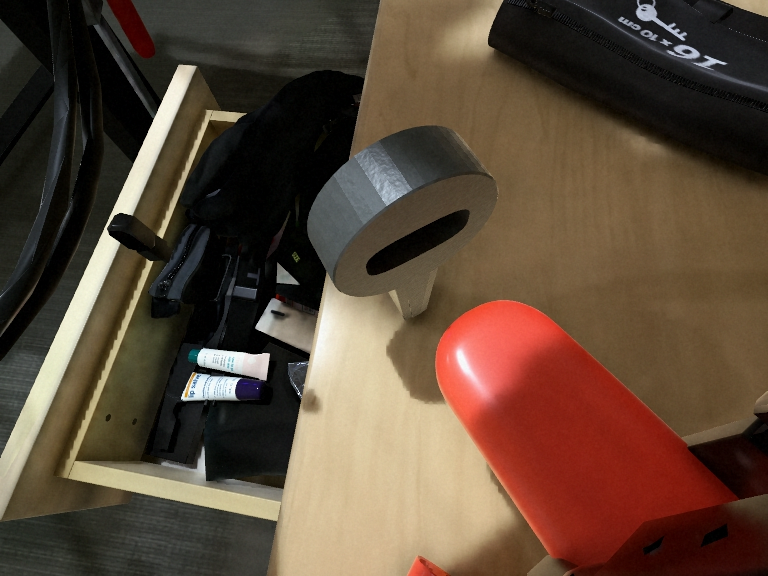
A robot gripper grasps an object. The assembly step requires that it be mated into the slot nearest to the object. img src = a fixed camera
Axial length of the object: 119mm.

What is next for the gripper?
Tilt the object's tail end 7 deg left and 5 deg away from the camera, pivoting on its leading end. Move the object 1 mm right and 1 mm towards the camera. Then push it straight in.
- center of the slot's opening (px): [418, 243]
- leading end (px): [462, 318]
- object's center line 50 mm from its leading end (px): [595, 473]
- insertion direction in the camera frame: [-0.48, -0.80, 0.36]
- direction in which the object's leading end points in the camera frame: [-0.55, -0.71, 0.45]
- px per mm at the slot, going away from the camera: 1.3
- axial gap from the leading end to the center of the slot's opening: 27 mm
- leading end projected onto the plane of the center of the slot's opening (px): [415, 246]
